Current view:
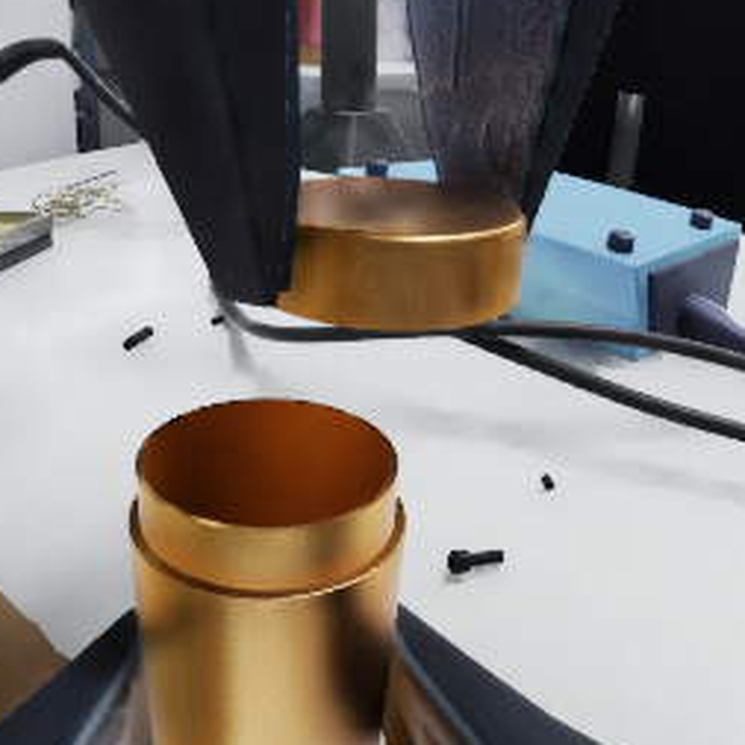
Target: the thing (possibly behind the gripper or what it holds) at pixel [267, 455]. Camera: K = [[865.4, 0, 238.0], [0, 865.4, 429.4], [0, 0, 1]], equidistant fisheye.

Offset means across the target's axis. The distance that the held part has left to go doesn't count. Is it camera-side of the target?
No.

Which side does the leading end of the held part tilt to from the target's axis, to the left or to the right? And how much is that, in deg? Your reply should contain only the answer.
0°

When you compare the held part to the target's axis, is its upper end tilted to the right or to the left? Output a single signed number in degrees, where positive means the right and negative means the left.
0
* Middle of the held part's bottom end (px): (383, 283)
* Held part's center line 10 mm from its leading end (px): (386, 203)
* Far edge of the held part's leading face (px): (377, 246)
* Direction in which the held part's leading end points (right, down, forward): [0.02, 0.89, 0.46]
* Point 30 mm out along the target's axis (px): (265, 198)
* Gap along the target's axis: 16 mm
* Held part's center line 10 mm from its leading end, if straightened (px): (386, 203)
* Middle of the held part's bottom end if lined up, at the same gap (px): (266, 322)
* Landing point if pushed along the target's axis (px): (376, 403)
